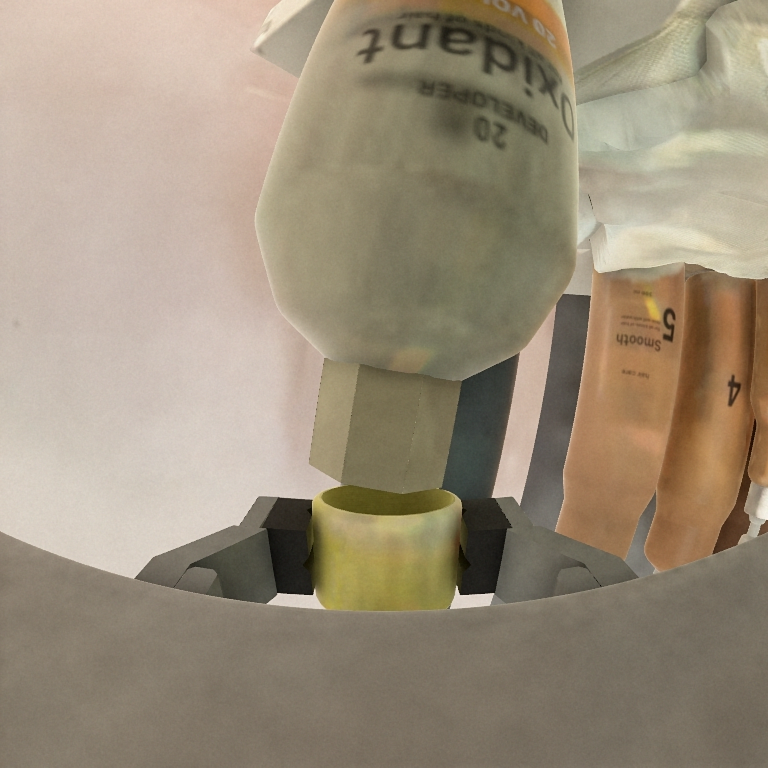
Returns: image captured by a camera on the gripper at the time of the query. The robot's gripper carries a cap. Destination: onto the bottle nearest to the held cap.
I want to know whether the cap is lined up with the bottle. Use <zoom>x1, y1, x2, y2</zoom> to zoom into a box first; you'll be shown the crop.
<zoom>260, 430, 530, 700</zoom>
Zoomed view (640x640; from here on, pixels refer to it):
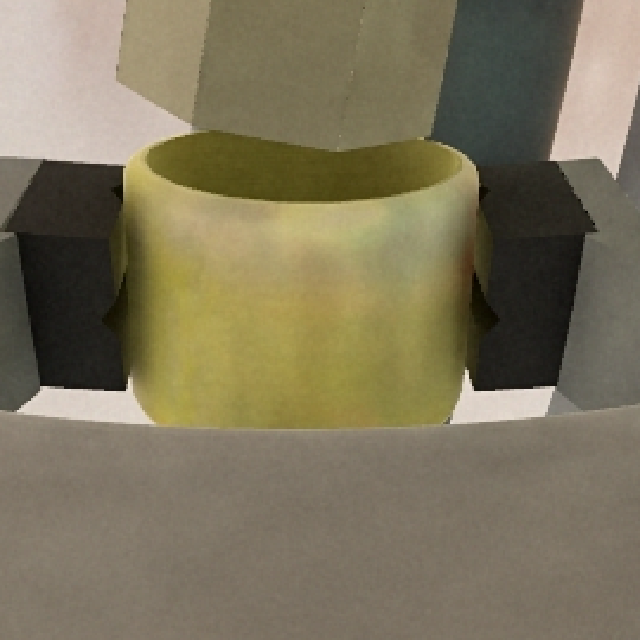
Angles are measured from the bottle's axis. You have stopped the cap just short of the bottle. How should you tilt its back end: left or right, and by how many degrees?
Left, 9°
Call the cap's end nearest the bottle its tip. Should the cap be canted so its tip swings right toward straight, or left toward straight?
Right
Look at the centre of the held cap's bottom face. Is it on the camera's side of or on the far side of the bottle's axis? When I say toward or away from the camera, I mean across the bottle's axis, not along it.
far side
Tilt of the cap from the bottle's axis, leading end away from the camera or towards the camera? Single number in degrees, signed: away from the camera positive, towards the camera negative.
5
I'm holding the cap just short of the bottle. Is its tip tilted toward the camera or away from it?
Away from the camera.
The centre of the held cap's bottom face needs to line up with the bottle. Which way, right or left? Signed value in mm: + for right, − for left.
-3.2
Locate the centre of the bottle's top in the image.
(276, 93)
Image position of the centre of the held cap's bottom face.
(301, 157)
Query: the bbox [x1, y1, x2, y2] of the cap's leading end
[122, 122, 478, 209]
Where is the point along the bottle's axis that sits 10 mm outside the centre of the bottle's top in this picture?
(259, 197)
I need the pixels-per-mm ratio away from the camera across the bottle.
3.1
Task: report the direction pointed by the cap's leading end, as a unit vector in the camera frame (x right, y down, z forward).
[0.01, -1.00, 0.05]
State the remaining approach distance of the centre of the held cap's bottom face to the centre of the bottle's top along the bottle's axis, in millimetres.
7.5 mm
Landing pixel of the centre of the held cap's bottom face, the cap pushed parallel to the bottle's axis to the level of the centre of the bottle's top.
(314, 83)
